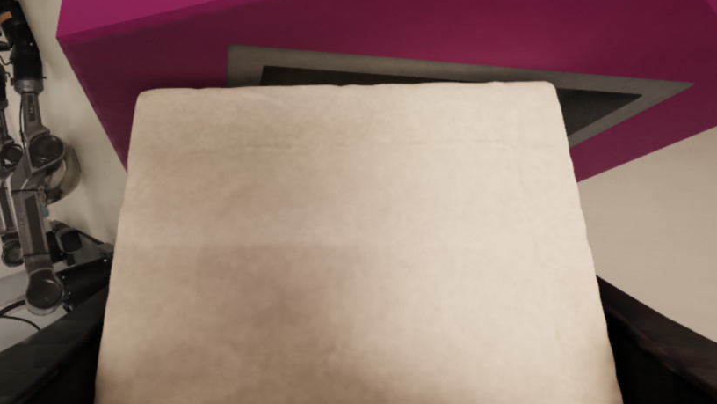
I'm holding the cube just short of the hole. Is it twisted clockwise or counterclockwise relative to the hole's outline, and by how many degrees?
Counterclockwise, 12.3 degrees.
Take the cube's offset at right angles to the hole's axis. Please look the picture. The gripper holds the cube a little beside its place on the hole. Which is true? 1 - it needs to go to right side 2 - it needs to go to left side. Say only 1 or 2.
1
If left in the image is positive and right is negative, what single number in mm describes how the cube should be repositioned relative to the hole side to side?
-16 mm
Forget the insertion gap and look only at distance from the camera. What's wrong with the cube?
Too close to the camera.
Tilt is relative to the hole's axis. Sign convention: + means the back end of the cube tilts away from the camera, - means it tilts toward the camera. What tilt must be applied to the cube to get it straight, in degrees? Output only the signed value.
+3.9
